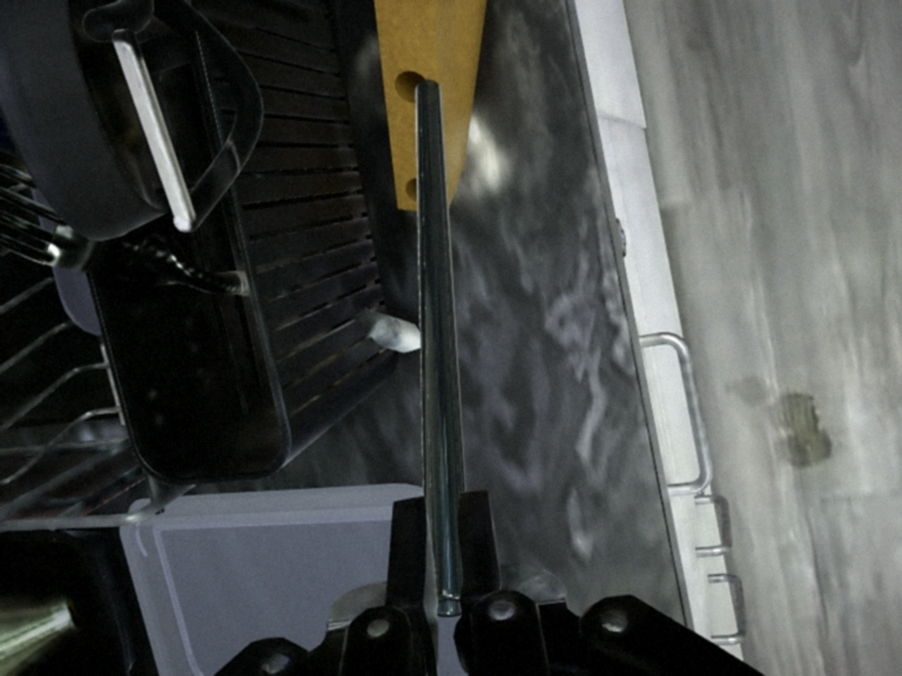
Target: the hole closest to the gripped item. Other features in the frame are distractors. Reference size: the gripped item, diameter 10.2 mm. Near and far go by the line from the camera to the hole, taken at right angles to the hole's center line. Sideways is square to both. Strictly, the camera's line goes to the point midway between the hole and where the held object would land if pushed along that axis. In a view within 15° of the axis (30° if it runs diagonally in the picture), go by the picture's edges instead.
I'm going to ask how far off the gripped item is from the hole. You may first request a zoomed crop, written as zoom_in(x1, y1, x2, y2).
zoom_in(360, 20, 490, 150)
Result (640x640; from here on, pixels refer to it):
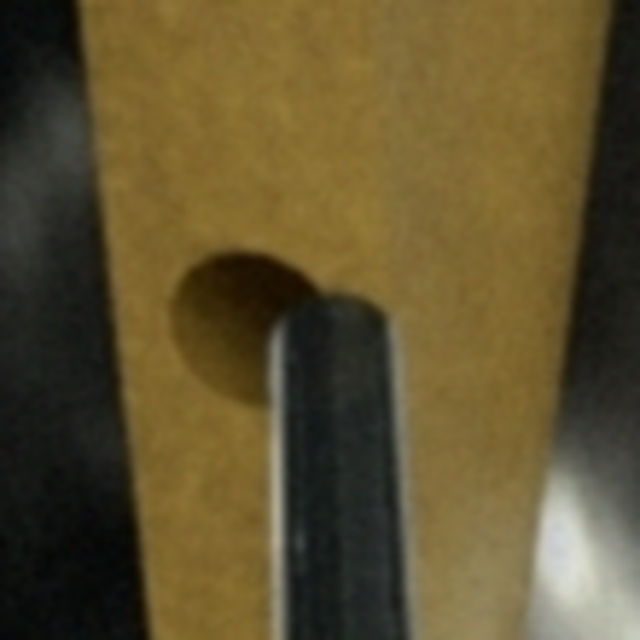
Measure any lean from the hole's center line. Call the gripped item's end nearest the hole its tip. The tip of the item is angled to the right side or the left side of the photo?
It is angled to the left side.
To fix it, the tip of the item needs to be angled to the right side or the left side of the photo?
It needs to be angled to the right side.
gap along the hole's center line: 3 mm
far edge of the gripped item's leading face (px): x=312, y=403
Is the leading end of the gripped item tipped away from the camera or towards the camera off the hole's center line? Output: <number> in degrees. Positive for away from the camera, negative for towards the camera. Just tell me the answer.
7
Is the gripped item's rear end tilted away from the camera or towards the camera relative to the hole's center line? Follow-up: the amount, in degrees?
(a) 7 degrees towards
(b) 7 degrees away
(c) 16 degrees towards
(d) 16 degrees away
a
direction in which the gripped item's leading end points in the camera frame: [-0.04, -0.73, 0.68]
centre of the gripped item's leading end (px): x=335, y=350
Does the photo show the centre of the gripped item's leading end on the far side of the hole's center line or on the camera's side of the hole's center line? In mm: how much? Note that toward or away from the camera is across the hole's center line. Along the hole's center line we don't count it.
camera's side, 4 mm
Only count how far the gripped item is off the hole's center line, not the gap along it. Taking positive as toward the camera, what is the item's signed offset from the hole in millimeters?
+4 mm
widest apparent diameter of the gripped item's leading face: 129 px
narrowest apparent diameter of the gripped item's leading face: 115 px
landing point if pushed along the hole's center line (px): x=343, y=332
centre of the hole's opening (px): x=254, y=330
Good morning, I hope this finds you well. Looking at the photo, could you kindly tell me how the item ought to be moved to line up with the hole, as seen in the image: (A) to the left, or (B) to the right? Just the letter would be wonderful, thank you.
A
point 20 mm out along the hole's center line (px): x=190, y=466
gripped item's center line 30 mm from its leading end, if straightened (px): x=242, y=561
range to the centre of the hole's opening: 33.2 cm
